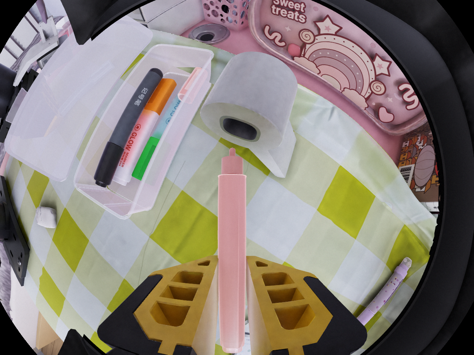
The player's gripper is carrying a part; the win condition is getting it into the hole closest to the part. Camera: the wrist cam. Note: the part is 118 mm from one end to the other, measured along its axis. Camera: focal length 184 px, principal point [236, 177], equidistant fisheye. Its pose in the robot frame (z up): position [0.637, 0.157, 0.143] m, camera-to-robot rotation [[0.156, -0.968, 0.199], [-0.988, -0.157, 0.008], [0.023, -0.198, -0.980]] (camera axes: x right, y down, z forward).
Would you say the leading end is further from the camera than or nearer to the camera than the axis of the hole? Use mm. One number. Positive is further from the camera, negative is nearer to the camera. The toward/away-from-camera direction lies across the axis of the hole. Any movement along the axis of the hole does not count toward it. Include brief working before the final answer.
Leading end at [232, 147], hole at [239, 129]
Gap along the axis ≈ 11.2 mm
Pushed straight in, it lands at [239, 130]
Its miss has a component of 0.7 px further from the camera
Scale that way ≈ 0.76 px/mm
Offset = 0.7 / 0.76 = 0.9 mm
Final answer: 0.9
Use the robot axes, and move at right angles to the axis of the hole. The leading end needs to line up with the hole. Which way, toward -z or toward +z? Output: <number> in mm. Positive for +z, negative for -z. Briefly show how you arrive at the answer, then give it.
Move to the right ≈ -0.3 mm, along [-0.20, -0.97, -0.14]
Move further from the camera ≈ -0.9 mm, along [0.03, 0.13, -0.99]
z: -0.3 × -0.14 + -0.9 × -0.99 = 0.9 mm
Final answer: 0.9
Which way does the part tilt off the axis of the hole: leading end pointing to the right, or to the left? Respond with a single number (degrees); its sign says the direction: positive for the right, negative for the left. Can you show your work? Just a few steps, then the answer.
Leading end at [232, 147]
50 mm back along its center line: [231, 243]
If it were straight, that would be at [197, 236]
The difference has a component of 34.7 px to the right
At about 1.99 px/mm, that's 34.7 / 1.99 = 17.4 mm
Its back end leans asin(17.4 / 50) = 20° that way, so its leading end points to the left
Final answer: -20
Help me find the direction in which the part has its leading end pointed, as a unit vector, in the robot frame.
[0.99, 0.15, 0.00]
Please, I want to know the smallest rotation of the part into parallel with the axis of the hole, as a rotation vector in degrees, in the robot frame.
[0, 0, -21]
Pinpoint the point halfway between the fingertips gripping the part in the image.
[231, 262]
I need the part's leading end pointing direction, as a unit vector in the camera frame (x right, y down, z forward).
[0.00, -0.98, 0.20]
